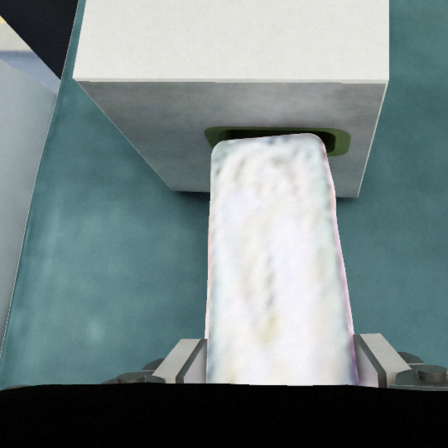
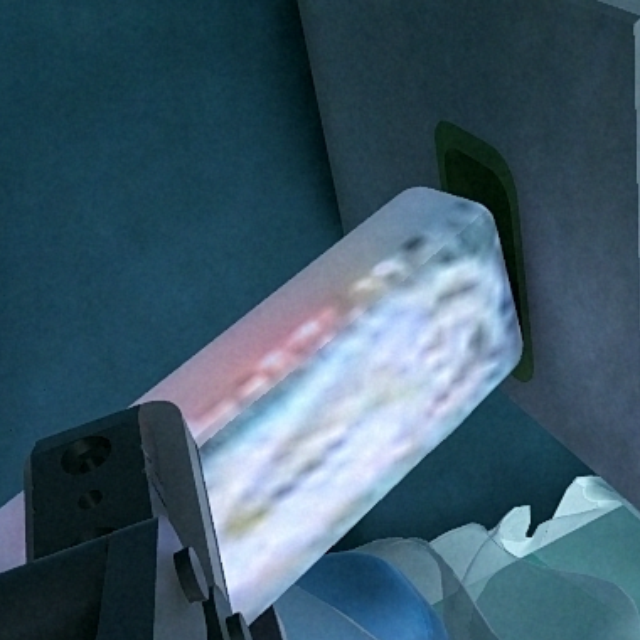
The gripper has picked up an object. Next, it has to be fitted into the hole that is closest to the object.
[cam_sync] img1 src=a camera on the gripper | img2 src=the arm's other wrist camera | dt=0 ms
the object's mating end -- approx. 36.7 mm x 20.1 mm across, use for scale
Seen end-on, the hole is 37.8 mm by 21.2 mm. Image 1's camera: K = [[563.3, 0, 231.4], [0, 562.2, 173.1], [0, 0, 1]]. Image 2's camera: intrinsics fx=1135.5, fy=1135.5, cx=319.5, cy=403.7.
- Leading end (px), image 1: [268, 148]
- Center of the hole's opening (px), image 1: [277, 142]
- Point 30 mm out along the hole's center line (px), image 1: [272, 231]
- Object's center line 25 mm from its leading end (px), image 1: [272, 216]
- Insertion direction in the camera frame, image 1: [0.08, -0.95, 0.29]
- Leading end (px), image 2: [478, 267]
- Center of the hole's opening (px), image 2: [484, 256]
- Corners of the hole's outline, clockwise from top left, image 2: [440, 139], [508, 179], [526, 369], [465, 318]
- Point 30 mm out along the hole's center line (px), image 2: [334, 320]
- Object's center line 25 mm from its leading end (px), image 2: [378, 355]
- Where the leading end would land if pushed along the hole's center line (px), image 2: [500, 257]
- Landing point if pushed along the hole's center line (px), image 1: [269, 135]
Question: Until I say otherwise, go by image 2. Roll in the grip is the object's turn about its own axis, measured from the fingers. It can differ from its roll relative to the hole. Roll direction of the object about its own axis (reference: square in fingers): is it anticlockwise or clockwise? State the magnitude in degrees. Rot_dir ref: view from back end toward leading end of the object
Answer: Anticlockwise, 1 degree
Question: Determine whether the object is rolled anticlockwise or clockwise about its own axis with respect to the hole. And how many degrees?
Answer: Clockwise, 1 degree
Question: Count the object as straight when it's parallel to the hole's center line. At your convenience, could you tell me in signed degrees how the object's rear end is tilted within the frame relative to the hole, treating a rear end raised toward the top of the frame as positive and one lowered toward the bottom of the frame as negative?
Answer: -15°
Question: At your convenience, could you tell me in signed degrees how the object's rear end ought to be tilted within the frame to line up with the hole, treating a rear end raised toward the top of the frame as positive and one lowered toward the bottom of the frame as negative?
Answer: +15°
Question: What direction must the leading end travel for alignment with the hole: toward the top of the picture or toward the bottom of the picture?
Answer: Up
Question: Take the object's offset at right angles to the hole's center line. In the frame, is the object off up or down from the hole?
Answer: down
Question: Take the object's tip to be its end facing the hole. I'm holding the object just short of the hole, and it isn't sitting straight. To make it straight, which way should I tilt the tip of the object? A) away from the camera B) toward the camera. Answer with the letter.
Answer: B
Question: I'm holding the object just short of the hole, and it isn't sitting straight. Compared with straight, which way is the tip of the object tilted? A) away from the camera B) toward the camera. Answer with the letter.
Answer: A
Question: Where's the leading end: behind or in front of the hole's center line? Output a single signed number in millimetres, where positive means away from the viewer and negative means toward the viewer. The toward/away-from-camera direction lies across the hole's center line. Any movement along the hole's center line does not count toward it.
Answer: -6
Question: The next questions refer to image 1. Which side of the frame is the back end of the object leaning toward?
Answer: Right
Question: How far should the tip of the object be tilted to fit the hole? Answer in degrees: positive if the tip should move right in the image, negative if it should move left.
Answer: +6°
